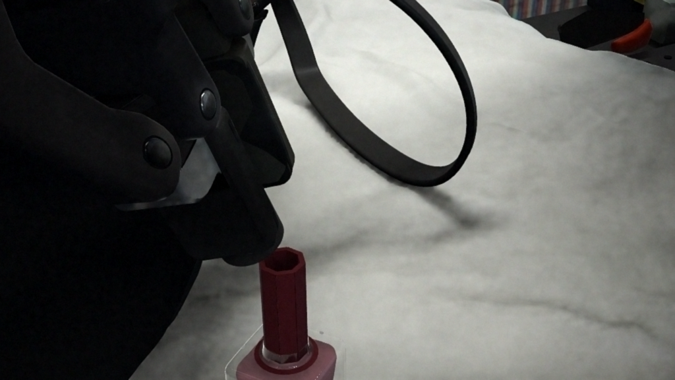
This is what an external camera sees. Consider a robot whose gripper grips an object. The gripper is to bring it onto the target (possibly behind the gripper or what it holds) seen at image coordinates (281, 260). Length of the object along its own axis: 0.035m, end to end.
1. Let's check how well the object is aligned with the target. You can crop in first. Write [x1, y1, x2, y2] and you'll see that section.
[170, 180, 360, 370]
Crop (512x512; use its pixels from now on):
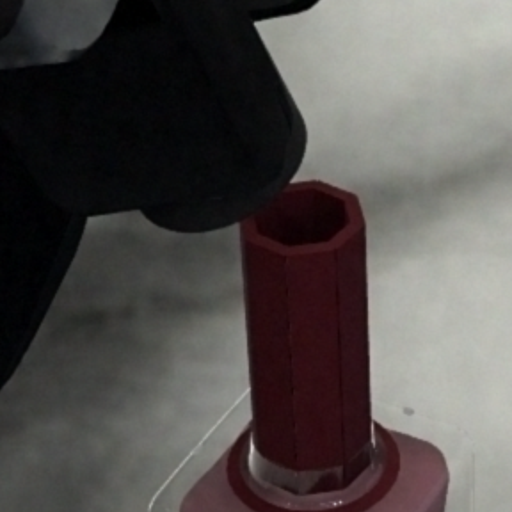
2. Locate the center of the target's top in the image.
[301, 216]
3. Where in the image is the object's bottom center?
[220, 161]
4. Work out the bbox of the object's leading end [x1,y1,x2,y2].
[134, 91, 307, 235]
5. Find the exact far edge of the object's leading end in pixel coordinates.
[212, 98]
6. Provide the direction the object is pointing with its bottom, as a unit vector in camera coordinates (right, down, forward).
[0.30, 0.68, 0.67]
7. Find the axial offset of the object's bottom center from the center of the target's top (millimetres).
14
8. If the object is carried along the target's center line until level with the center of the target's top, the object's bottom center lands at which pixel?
[229, 288]
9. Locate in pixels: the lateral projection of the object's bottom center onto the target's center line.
[295, 93]
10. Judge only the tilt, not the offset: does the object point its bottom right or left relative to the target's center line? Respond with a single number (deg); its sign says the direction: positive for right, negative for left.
+18
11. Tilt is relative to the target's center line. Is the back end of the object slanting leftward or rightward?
It slants leftward.
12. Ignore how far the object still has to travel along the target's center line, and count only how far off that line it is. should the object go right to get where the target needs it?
yes
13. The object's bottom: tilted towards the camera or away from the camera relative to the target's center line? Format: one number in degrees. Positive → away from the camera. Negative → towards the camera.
+11
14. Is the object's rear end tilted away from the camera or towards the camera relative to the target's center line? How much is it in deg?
11 deg towards
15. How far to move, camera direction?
11 mm away from the camera.
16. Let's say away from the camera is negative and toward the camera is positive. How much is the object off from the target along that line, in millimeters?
+11 mm
